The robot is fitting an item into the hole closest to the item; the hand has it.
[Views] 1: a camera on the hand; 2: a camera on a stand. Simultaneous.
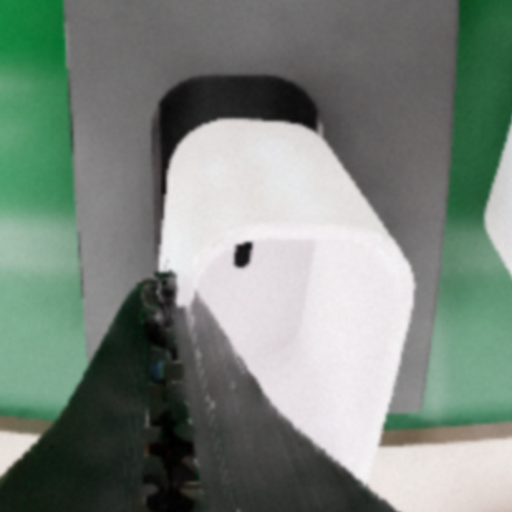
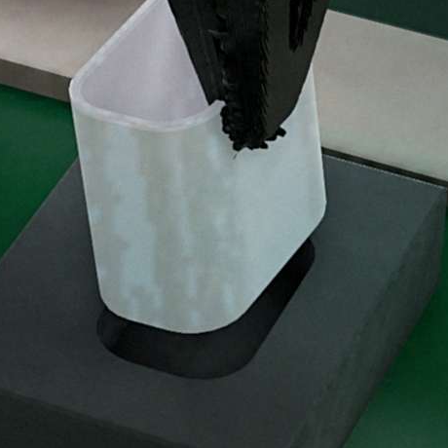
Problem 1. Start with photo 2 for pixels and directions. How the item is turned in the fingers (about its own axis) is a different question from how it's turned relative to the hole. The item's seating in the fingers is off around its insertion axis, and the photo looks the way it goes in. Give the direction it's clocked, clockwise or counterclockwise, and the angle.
clockwise, 7°
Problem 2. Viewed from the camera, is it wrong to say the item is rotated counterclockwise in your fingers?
Yes
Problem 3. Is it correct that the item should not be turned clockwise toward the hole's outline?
Yes
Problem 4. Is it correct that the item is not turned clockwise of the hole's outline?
No
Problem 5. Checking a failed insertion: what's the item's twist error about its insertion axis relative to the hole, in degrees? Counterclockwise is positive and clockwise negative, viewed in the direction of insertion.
-7°
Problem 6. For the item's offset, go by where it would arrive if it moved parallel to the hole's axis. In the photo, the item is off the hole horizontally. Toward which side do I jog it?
The left side
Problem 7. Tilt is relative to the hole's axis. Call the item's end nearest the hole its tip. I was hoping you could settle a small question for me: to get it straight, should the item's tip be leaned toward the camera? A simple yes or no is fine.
No
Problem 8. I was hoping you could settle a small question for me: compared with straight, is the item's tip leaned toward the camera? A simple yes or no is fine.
Yes
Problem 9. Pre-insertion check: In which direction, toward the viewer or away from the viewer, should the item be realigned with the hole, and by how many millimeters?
Toward the viewer, 5.8 mm
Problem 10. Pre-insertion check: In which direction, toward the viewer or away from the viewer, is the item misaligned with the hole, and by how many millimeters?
Away from the viewer, 5.8 mm
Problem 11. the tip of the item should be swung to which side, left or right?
left
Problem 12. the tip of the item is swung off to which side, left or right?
right
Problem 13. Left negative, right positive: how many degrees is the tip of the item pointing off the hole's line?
8°
